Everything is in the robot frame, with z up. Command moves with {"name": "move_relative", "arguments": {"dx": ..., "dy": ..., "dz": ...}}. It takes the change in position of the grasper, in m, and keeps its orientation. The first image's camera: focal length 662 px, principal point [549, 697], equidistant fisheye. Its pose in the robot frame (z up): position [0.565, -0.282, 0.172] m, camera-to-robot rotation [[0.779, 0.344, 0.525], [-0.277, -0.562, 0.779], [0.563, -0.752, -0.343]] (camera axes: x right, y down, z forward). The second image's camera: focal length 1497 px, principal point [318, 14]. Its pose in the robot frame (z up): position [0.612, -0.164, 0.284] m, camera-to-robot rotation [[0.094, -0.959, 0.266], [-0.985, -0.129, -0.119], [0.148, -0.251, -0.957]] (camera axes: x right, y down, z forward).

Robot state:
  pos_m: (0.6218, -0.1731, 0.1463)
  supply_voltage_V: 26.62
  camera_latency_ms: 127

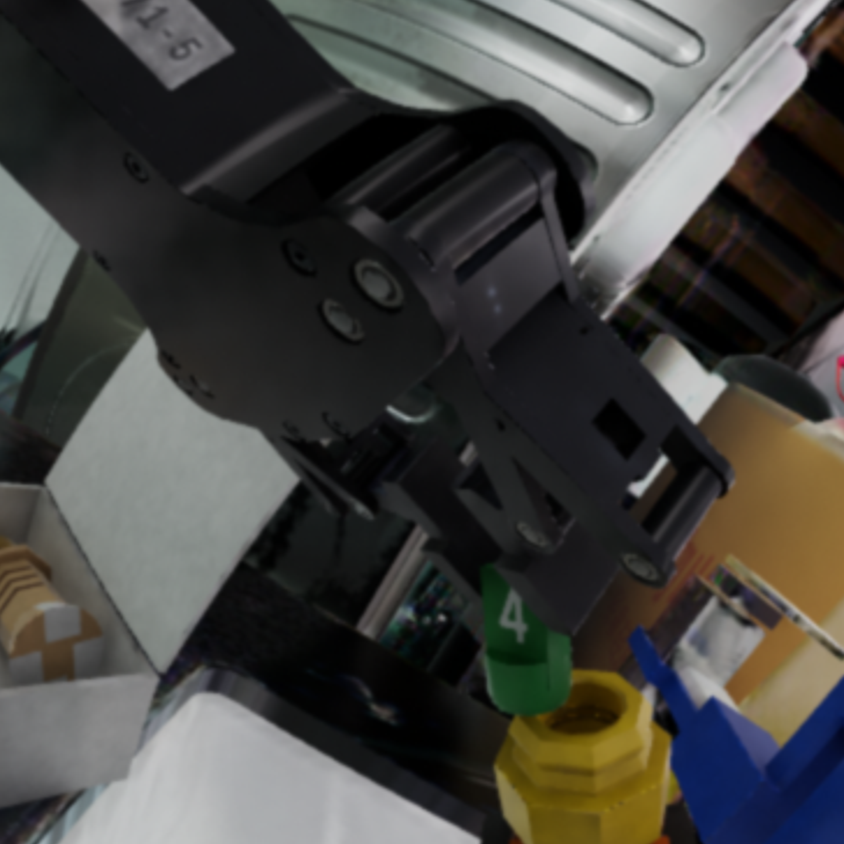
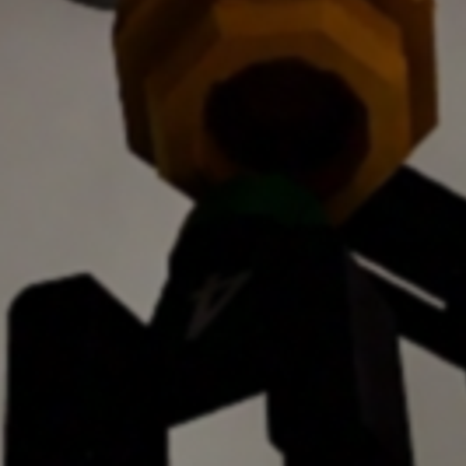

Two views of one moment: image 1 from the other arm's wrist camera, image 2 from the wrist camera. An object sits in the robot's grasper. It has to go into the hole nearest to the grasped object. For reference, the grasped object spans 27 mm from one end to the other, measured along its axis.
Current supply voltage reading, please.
26.62 V
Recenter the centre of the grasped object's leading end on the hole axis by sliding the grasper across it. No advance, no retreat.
{"name": "move_relative", "arguments": {"dx": 0.0075, "dy": -0.0005, "dz": 0.0065}}
